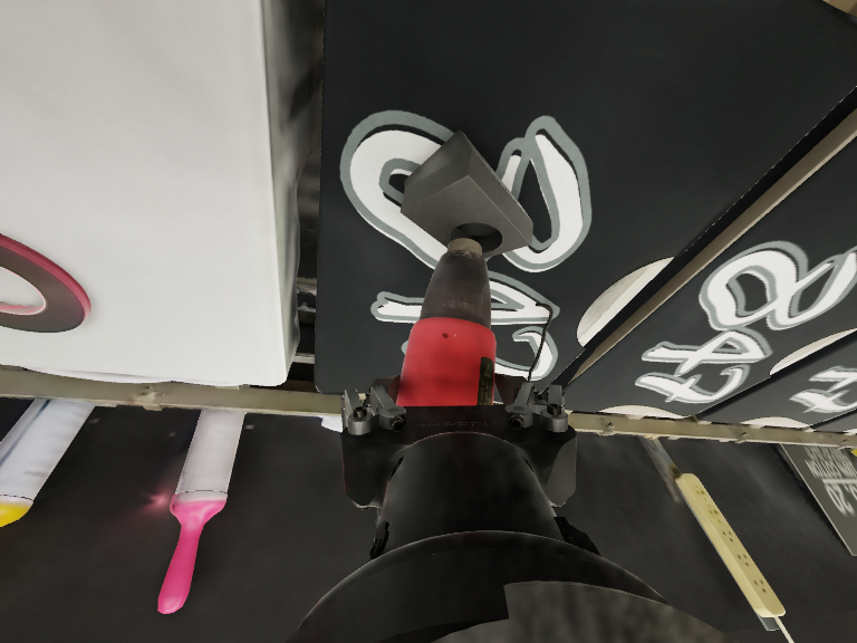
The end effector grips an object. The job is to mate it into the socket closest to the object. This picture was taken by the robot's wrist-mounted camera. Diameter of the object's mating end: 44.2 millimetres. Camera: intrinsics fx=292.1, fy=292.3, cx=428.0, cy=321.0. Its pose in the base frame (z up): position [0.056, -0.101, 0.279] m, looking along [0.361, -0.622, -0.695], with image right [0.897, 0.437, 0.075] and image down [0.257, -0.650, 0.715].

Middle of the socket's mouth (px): (475, 239)
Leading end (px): (464, 247)
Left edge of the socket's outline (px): (450, 236)
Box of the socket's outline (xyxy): [450, 222, 502, 253]
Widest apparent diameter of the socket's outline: 52 px
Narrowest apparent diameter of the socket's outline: 30 px
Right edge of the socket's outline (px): (502, 241)
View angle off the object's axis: 57°
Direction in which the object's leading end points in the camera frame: [0.15, -0.94, 0.31]
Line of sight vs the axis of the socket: 56°
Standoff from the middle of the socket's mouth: 3.9 mm
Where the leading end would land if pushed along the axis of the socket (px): (465, 244)
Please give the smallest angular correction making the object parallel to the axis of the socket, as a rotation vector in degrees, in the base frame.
[1, 0, 0]
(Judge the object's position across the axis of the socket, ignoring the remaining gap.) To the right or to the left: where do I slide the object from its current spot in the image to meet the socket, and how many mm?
To the right, 9.0 mm
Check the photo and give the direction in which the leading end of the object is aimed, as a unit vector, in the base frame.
[0.01, 0.48, -0.88]
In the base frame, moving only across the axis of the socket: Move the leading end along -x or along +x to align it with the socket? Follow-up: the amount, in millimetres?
3.2 mm +x
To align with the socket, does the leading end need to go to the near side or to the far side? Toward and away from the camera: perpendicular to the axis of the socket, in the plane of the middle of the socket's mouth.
Near side
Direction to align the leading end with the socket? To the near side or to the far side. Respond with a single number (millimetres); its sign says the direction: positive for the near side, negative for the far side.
9.9
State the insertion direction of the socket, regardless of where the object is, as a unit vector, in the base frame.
[0.00, 0.50, -0.87]
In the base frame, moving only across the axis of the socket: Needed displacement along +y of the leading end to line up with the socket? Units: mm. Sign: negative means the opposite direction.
11.3
